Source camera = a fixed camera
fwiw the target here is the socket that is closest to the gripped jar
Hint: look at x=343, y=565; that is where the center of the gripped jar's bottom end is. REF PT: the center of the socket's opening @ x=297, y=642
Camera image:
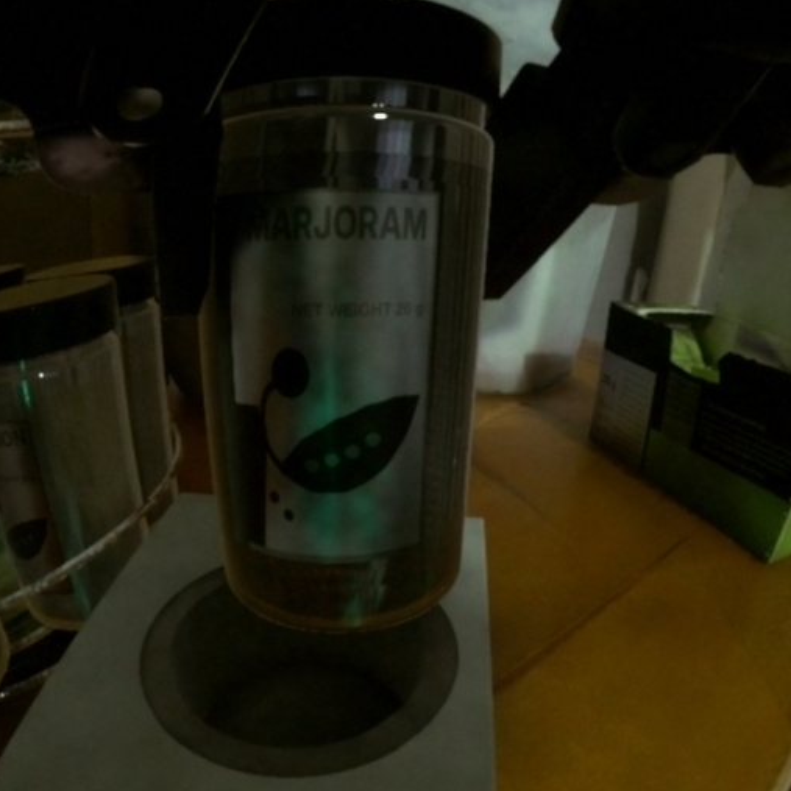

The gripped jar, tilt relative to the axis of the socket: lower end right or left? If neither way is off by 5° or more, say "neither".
neither
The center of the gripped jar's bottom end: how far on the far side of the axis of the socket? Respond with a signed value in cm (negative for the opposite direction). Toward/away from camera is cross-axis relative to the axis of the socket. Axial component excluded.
1.1
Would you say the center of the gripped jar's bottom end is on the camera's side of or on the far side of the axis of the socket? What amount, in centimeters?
1.1 cm to the far side
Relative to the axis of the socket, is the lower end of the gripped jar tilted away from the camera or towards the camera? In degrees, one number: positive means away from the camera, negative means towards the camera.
-4
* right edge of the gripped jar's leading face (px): x=456, y=559
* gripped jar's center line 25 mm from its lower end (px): x=340, y=438
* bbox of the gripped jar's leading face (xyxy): [228, 512, 458, 638]
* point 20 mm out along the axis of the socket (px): x=290, y=550
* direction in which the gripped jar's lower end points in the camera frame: [-0.06, 0.87, 0.50]
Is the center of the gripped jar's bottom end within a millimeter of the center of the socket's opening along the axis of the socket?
no
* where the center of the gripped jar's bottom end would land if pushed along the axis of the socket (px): x=343, y=600
